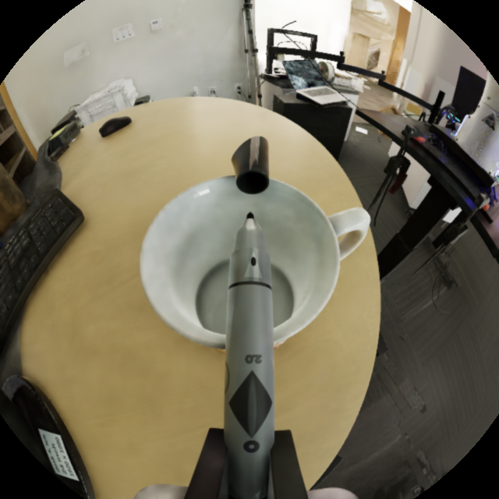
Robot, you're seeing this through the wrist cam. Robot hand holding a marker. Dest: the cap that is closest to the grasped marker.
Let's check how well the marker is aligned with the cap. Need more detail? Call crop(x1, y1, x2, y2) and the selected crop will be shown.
crop(180, 150, 300, 270)
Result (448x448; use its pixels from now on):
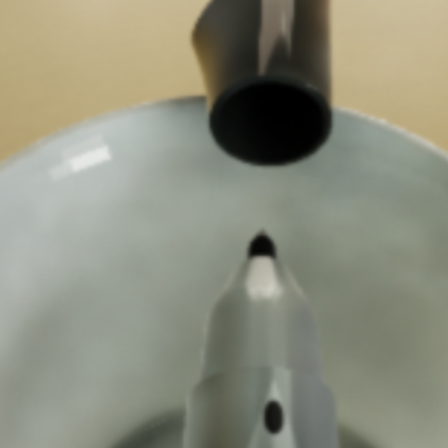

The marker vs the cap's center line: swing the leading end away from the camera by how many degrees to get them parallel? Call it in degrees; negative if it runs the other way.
-1

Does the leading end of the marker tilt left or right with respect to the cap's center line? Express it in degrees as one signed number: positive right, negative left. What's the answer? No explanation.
-1

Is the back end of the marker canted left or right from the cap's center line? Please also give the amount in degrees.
right, 1 degree

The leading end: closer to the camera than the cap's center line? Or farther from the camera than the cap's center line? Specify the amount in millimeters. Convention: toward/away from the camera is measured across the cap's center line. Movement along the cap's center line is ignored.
farther, 2.3 mm

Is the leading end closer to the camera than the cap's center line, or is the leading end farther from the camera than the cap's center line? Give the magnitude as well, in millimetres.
farther, 2.3 mm
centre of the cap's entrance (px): [270, 123]
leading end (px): [262, 228]
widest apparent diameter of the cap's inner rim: 107 px
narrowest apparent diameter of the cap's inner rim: 79 px
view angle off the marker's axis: 47 degrees
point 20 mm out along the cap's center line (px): [268, 236]
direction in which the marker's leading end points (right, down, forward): [0.01, -0.85, 0.53]
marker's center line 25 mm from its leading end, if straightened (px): [256, 415]
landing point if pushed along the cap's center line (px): [265, 136]
